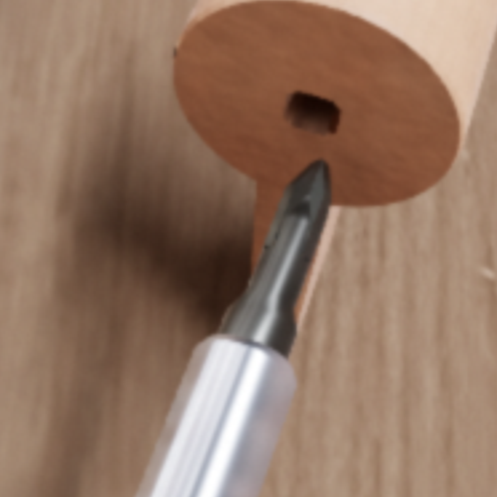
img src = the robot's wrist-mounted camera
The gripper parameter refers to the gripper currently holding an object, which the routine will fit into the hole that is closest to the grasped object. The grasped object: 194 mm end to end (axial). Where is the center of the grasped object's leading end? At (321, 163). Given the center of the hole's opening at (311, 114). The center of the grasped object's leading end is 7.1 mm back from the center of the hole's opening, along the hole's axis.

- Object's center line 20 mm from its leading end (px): (243, 368)
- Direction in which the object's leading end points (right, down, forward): [0.35, -0.84, 0.41]
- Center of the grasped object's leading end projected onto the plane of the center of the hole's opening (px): (344, 102)

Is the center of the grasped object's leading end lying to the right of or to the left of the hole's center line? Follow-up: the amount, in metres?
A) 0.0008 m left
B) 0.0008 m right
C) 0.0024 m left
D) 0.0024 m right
D

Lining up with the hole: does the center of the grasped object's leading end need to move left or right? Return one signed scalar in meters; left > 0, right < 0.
0.0024

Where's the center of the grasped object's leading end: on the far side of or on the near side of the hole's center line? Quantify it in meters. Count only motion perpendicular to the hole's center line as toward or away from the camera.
Near side, 0.0031 m

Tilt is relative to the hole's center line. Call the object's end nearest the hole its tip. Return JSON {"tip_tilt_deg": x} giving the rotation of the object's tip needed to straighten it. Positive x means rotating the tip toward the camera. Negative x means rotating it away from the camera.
{"tip_tilt_deg": -4}

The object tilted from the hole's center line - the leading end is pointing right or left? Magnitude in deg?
0 degrees
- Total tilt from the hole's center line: 4 degrees
